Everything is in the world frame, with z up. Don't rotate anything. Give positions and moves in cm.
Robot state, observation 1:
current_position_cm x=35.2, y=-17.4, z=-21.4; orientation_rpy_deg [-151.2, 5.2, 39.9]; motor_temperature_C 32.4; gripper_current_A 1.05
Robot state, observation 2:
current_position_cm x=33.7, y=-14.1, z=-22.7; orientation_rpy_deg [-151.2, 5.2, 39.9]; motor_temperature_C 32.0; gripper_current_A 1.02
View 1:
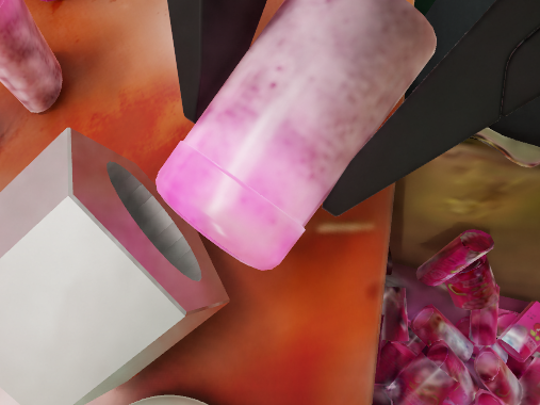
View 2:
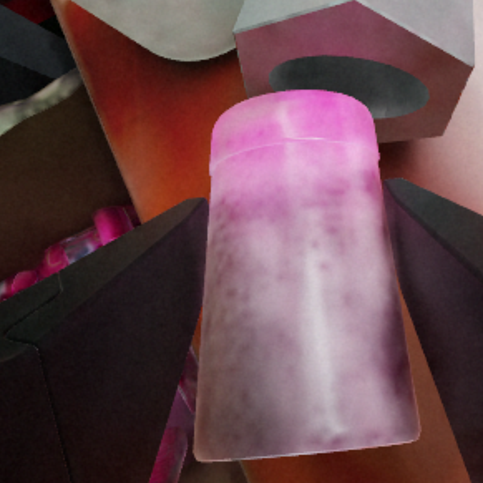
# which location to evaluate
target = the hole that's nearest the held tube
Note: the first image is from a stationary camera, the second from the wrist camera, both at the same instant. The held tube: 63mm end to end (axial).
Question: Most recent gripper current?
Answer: 1.02 A
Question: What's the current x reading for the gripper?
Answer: 33.7
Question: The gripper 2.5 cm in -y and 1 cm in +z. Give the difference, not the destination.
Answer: x=0.0, y=-2.5, z=1.0
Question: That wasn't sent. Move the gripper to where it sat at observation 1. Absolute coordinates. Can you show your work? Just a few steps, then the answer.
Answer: Now at x=33.7, y=-14.1, z=-22.7
Move by x=1.5, y=-3.3, z=1.3
x: 33.7 + 1.5 = 35.2
y: -14.1 - 3.3 = -17.4
z: -22.7 + 1.3 = -21.4
=> x=35.2, y=-17.4, z=-21.4
